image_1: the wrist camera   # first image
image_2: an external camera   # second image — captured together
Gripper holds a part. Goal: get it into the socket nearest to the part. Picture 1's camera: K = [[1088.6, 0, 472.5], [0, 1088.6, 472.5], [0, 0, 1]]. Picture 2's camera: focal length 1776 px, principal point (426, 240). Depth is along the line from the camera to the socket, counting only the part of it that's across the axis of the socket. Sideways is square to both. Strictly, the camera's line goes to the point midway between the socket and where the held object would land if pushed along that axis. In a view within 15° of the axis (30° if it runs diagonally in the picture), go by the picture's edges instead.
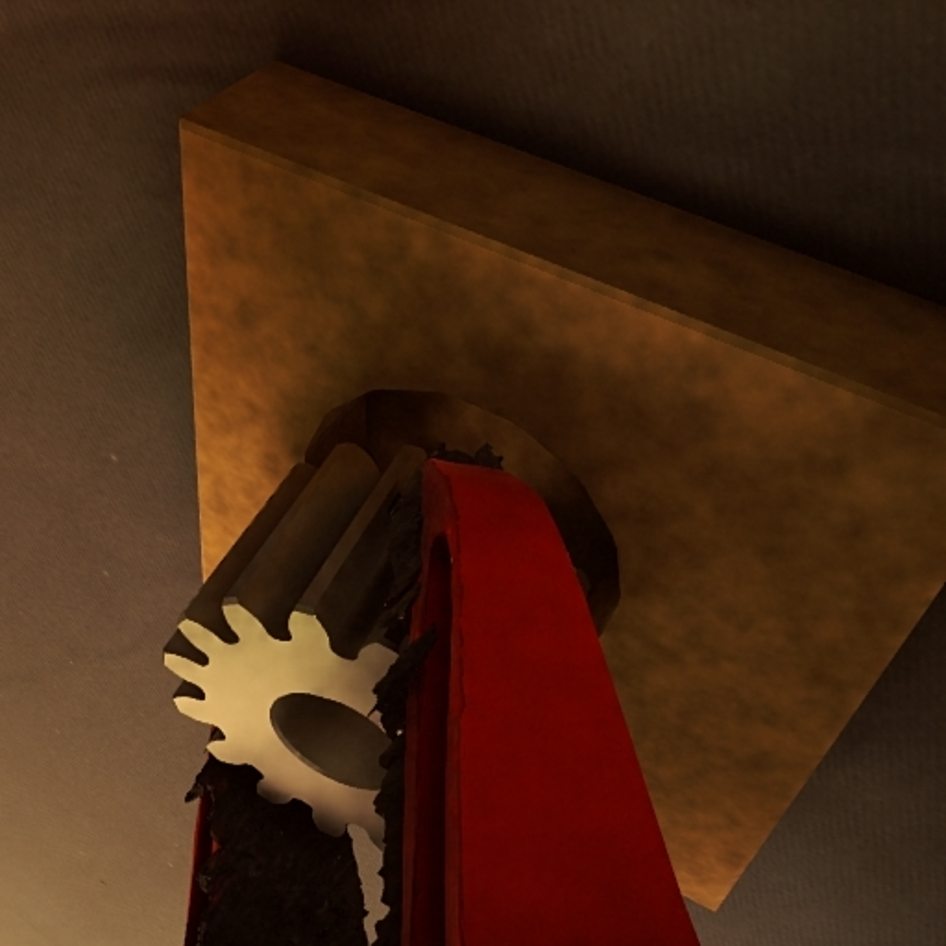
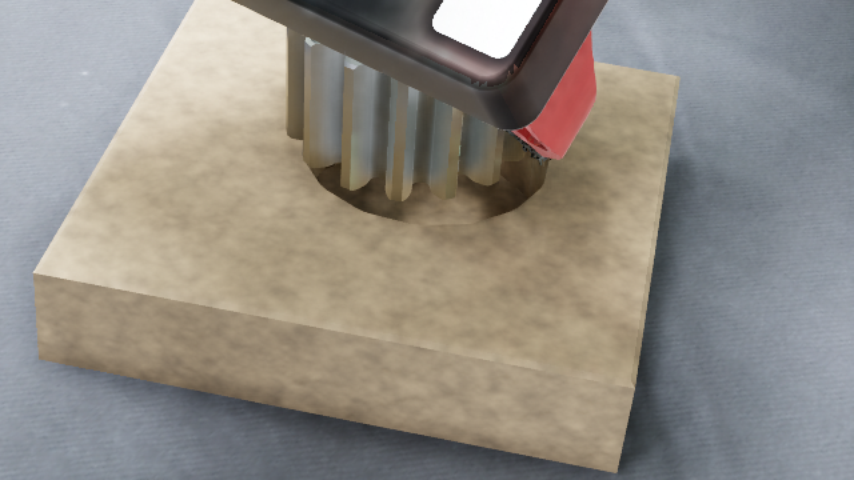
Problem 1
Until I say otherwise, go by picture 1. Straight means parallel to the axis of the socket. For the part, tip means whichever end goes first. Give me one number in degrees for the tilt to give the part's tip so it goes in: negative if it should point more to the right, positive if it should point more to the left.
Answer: -4°
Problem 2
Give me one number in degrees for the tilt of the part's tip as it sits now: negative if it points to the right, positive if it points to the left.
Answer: +4°
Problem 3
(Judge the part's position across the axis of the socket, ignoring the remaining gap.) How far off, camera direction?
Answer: 3 mm too far from the camera.
